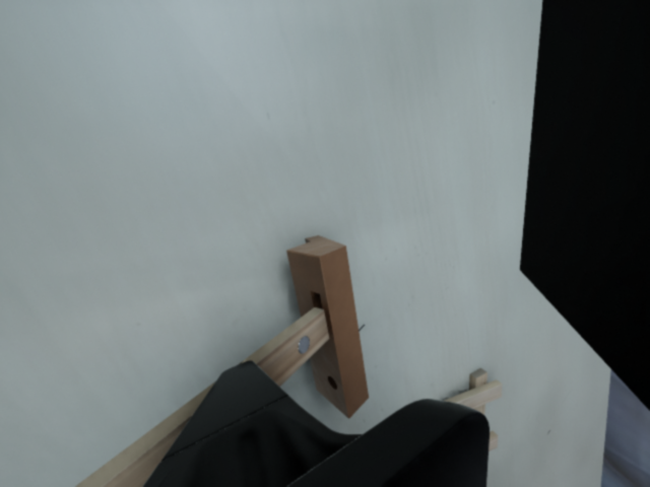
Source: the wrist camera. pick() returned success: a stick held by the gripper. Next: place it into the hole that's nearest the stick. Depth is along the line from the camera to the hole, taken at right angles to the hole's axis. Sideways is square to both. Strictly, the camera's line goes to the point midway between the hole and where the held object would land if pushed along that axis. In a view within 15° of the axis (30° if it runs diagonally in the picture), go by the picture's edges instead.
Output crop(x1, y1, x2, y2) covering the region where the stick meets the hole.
crop(250, 250, 390, 390)
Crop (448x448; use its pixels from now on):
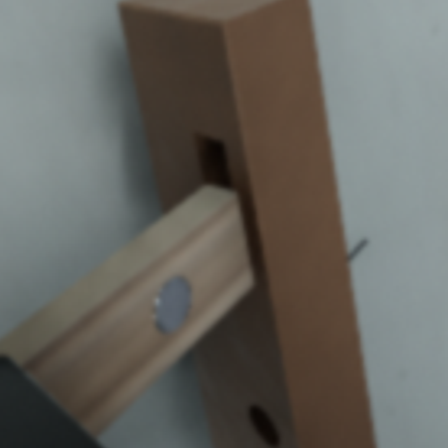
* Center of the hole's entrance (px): (217, 187)
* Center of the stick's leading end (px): (231, 234)
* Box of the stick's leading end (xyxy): [206, 183, 255, 284]
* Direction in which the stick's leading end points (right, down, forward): [0.61, -0.28, 0.74]
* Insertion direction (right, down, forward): [0.74, -0.28, 0.61]
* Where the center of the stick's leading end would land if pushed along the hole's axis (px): (237, 229)
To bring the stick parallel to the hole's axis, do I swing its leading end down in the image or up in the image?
Down
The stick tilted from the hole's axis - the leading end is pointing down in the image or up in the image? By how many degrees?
Up, 6°
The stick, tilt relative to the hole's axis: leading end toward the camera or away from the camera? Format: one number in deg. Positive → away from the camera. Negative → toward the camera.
9
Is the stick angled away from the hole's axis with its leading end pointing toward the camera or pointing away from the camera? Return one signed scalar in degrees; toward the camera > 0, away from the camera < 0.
-9
